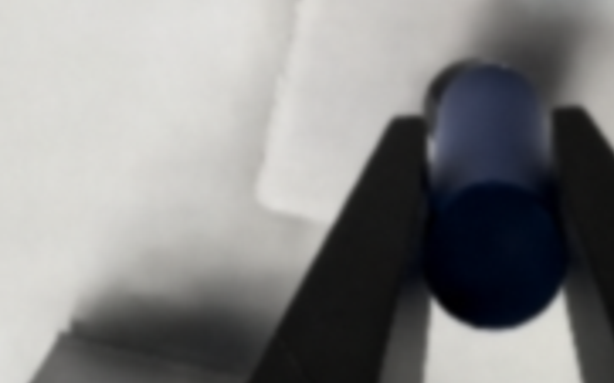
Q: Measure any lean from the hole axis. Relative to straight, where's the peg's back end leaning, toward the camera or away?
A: It's leaning toward the camera.
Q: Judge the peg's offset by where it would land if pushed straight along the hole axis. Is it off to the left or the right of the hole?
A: right
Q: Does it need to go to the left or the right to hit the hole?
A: left
